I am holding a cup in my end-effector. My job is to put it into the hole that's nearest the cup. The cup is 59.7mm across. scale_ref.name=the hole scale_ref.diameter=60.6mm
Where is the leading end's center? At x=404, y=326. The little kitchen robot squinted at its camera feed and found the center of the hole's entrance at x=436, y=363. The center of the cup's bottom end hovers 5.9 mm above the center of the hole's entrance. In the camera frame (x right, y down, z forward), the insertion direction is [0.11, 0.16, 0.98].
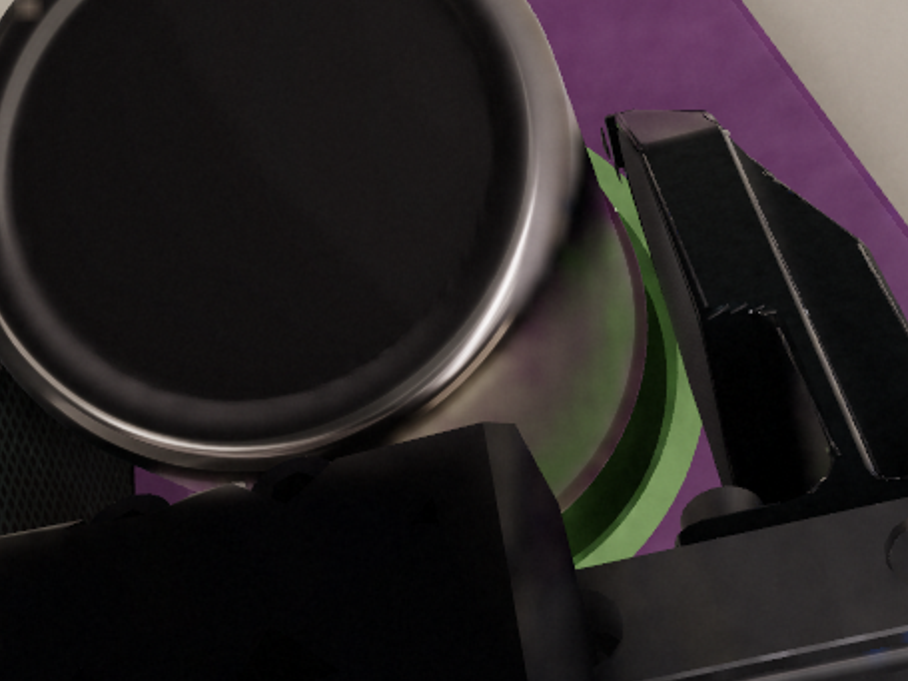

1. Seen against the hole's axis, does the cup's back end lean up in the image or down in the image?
up
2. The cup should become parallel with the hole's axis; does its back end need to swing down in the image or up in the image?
down
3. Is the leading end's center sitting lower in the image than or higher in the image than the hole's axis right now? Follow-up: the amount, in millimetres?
higher, 4.3 mm
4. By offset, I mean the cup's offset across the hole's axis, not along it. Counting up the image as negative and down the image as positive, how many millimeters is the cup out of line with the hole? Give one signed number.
-4.3 mm
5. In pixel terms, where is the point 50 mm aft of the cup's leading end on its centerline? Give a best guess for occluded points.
x=320, y=236
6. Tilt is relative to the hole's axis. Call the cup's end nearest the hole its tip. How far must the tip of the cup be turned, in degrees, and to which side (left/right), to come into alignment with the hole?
3 degrees, left
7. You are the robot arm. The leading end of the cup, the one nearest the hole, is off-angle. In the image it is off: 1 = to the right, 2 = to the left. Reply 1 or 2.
1
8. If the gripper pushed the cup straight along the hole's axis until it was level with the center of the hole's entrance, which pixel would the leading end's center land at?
x=409, y=330
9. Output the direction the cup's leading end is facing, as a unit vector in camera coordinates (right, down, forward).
[0.16, 0.23, 0.96]
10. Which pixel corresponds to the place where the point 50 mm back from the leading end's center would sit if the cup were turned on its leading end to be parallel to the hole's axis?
x=346, y=273
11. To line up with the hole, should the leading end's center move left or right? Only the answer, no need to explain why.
right
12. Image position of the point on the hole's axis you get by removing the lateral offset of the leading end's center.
x=432, y=360
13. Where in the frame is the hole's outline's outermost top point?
x=435, y=131
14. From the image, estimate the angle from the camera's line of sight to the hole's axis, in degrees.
6°
